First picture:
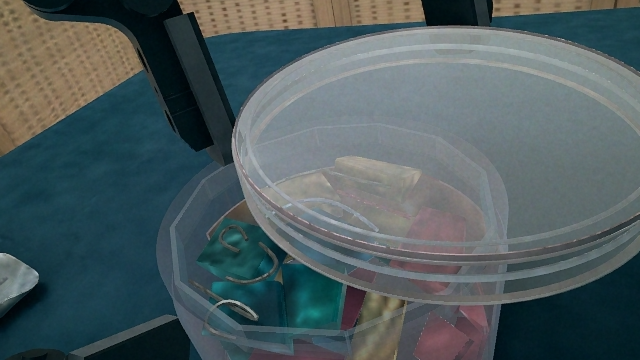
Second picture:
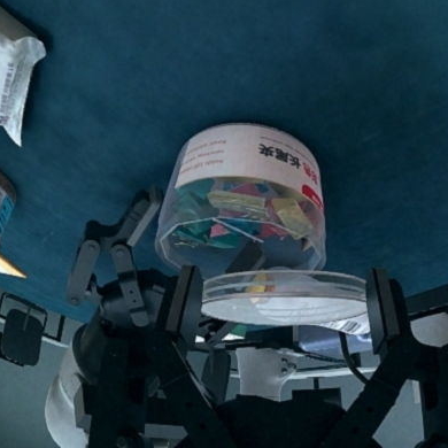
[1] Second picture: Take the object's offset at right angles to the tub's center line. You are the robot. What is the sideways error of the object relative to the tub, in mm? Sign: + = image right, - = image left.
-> +26 mm
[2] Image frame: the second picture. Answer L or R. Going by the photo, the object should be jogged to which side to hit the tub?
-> L
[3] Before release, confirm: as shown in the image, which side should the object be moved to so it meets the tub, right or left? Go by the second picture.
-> Left
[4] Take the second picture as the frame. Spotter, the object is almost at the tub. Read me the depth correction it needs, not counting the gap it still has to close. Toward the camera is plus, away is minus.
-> +15 mm
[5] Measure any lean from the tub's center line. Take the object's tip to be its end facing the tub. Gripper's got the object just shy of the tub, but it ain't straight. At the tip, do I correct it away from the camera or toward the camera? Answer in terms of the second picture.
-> Away
